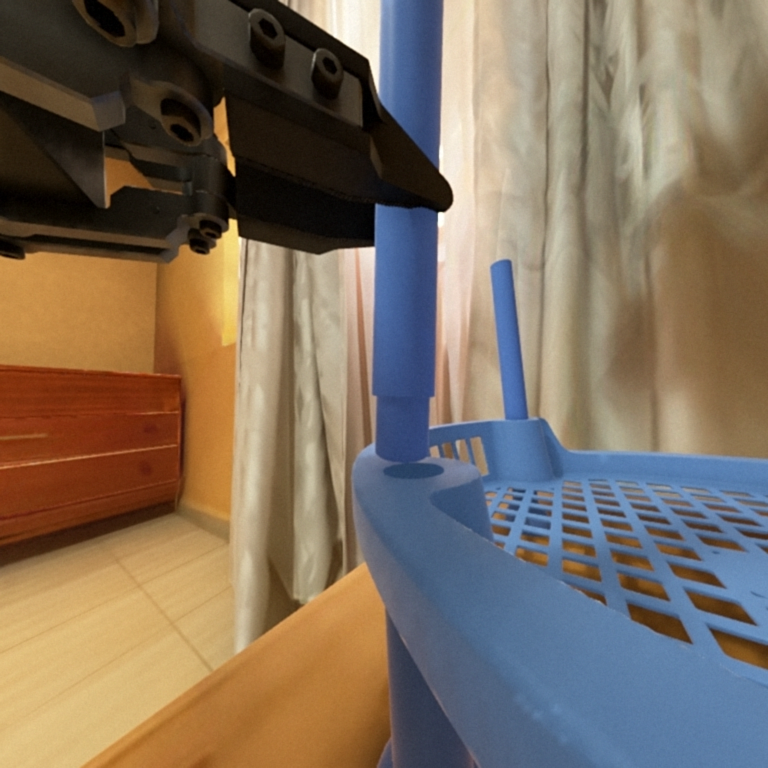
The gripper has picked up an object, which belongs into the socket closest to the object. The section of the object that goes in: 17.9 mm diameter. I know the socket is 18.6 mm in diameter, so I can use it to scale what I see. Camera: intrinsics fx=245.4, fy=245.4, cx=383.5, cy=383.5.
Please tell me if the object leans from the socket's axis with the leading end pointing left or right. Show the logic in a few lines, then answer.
Leading end at [401, 455]
50 mm back along its center line: [404, 306]
If it were straight, that would be at [392, 312]
The difference has a component of 12.2 px right
At about 2.89 px/mm, that's 12.2 / 2.89 = 4.2 mm
Its back end leans asin(4.2 / 50) = 5° that way, so its leading end points left
Answer: left
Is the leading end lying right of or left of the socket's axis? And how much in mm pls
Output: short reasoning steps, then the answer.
Leading end at [401, 455], socket at [413, 469]
Gap along the axis ≈ 3.4 mm
Pushed straight in, it lands at [402, 465]
Its miss has a component of 10.8 px left
Scale that way ≈ 3.1 px/mm
Offset = 10.8 / 3.1 = 3.5 mm
Answer: left, 3.5 mm
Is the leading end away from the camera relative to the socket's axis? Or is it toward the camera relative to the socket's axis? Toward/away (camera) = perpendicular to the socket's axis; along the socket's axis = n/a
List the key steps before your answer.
Leading end at [401, 455], socket at [413, 469]
Gap along the axis ≈ 3.4 mm
Pushed straight in, it lands at [402, 465]
Its miss has a component of 4.9 px away from the camera
Scale that way ≈ 0.77 px/mm
Offset = 4.9 / 0.77 = 6.4 mm
Answer: away
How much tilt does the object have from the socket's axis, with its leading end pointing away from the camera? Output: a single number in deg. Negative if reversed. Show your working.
If it were straight, the object would be seen about 79° from end-on
It's seen about 74° from end-on
Its back end leans 79 - 74 = 5° toward the camera, so its leading end points away from the camera
Answer: 5
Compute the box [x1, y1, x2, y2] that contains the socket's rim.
[383, 462, 444, 478]
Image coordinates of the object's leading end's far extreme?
[401, 448]
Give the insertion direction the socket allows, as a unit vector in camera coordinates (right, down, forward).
[0.06, 0.99, -0.09]
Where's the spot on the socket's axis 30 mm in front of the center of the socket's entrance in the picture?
[407, 374]
